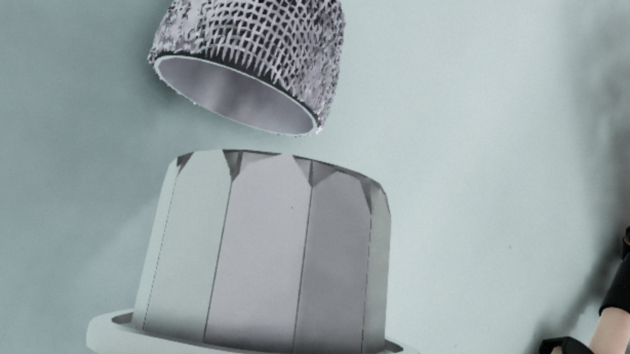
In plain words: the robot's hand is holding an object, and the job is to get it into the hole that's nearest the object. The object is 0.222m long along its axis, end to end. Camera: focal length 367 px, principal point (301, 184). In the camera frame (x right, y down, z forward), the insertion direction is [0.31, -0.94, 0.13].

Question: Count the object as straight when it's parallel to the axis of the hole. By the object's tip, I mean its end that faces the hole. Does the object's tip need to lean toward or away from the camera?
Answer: It needs to lean toward the camera.

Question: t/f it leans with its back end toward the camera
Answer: true

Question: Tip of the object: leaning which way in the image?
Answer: Left

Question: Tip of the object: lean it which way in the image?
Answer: Right

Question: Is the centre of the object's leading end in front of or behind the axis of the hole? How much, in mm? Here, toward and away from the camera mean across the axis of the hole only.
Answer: 26 mm in front

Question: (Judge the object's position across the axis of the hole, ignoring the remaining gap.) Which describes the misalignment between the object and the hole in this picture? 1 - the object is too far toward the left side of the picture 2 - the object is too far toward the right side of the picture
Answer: 2

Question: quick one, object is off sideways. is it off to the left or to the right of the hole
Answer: to the right

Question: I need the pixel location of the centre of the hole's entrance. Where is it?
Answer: (238, 101)

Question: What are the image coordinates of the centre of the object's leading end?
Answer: (279, 187)

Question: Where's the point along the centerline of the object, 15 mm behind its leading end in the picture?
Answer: (269, 266)

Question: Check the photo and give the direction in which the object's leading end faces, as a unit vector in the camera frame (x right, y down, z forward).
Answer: [0.11, -0.96, 0.27]

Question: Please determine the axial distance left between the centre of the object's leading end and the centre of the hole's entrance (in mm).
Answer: 21

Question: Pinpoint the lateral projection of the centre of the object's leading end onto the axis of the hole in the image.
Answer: (211, 175)

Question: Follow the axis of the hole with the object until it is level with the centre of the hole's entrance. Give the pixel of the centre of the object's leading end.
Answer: (312, 90)

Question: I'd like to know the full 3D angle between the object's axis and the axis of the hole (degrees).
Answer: 14
